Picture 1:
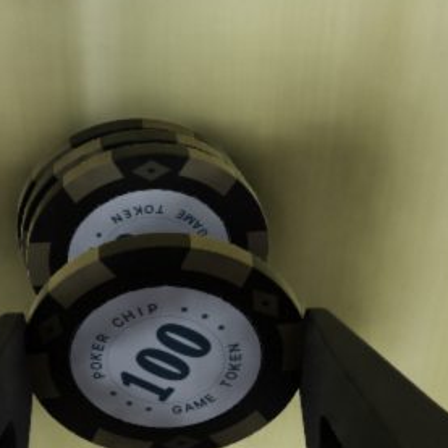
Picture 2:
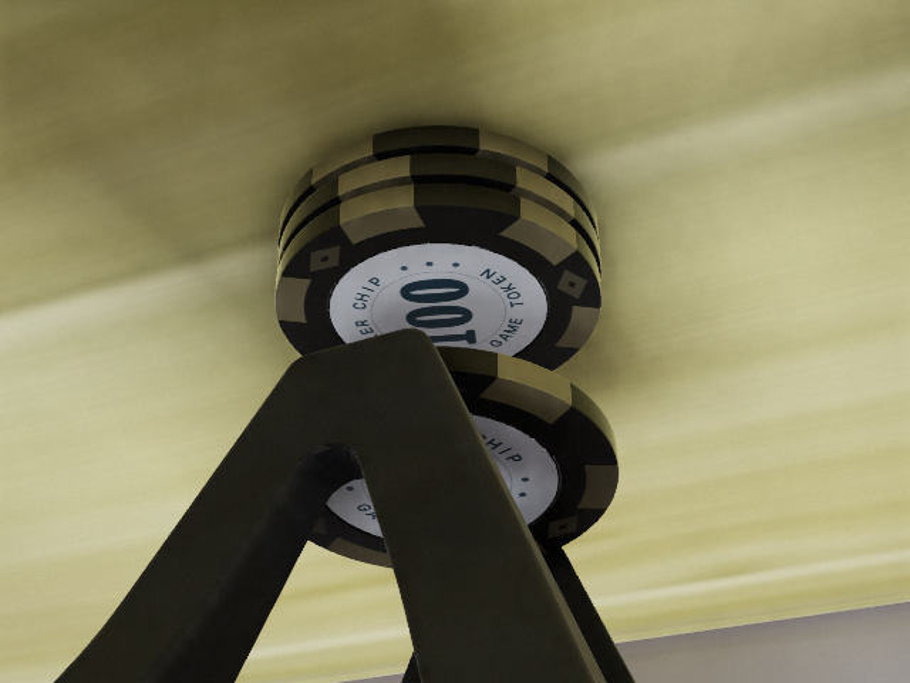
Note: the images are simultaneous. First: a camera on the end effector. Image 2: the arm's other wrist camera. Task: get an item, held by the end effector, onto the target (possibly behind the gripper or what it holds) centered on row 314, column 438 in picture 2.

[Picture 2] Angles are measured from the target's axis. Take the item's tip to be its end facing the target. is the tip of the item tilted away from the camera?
yes
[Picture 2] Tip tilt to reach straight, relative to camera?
6° toward the camera.
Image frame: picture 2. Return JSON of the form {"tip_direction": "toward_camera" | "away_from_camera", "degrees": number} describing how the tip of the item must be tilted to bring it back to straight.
{"tip_direction": "toward_camera", "degrees": 6}
